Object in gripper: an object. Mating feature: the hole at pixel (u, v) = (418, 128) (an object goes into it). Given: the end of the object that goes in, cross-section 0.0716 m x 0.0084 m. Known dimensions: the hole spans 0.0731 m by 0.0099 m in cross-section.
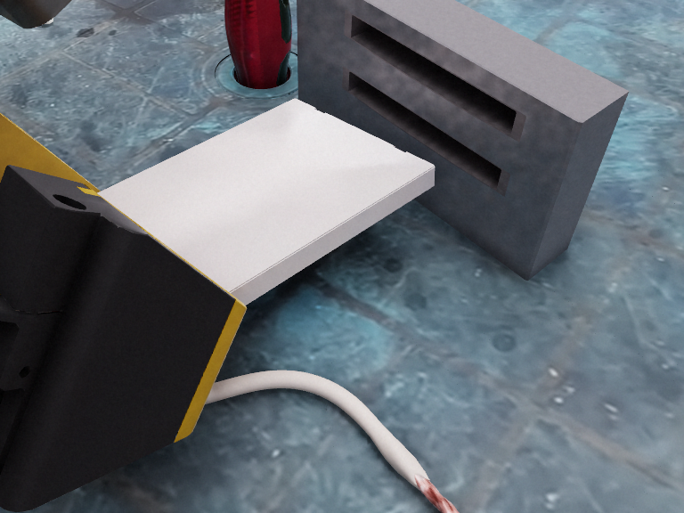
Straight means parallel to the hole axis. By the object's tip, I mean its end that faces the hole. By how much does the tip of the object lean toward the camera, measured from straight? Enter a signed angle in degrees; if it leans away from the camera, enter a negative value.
-2°
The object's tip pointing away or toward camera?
away
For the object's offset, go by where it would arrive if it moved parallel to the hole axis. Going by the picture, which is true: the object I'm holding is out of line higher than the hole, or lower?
higher
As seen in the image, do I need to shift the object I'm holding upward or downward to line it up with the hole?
downward
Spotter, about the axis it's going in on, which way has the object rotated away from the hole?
Counterclockwise
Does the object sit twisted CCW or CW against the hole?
It sits twisted 10° CCW.
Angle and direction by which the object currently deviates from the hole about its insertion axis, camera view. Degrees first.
10° counterclockwise
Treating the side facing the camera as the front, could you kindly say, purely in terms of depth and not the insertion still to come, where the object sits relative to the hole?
Behind it
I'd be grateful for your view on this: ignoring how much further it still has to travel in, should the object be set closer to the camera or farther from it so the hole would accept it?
closer
